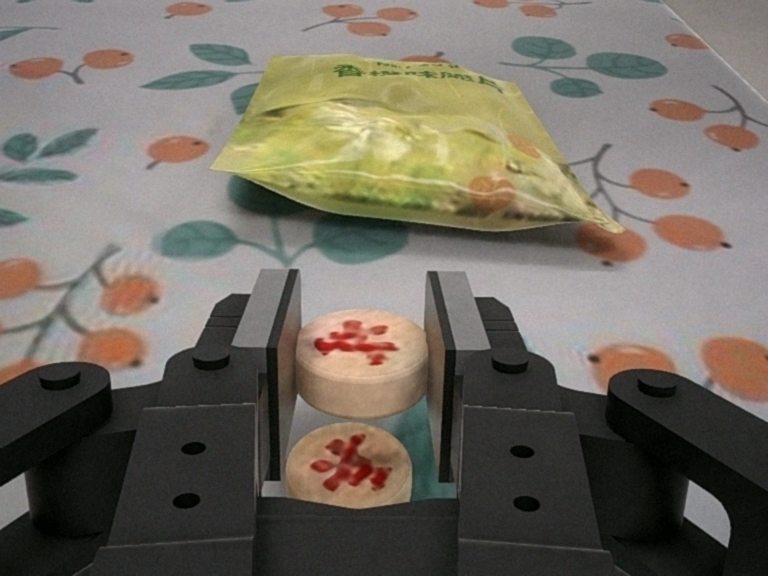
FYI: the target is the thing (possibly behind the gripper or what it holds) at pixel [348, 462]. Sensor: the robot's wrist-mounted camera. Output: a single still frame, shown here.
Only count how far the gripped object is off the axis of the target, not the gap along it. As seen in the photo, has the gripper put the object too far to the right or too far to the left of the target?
It has put it too far to the right.

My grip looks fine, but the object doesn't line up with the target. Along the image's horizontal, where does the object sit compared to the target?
To the right of it.

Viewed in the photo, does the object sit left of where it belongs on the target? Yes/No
No

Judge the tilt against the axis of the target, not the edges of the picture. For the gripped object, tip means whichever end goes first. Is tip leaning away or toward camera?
toward
